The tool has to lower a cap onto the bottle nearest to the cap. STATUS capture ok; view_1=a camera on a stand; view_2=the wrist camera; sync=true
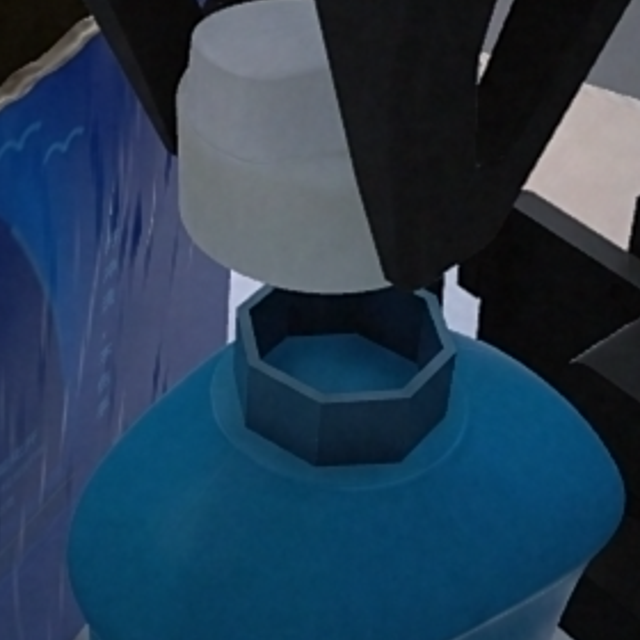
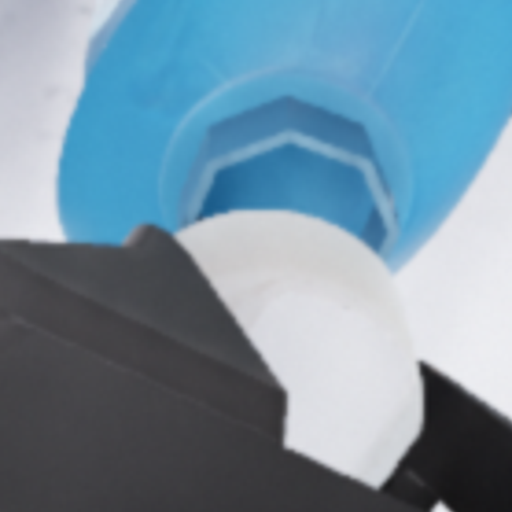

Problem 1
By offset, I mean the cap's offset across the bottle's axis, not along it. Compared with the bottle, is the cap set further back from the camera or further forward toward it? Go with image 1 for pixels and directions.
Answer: Further forward

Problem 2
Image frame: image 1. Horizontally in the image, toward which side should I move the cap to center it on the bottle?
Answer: The right.

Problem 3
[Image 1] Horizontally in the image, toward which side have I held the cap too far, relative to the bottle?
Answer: The left.

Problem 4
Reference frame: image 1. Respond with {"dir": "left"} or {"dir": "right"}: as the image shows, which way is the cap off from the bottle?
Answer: {"dir": "left"}
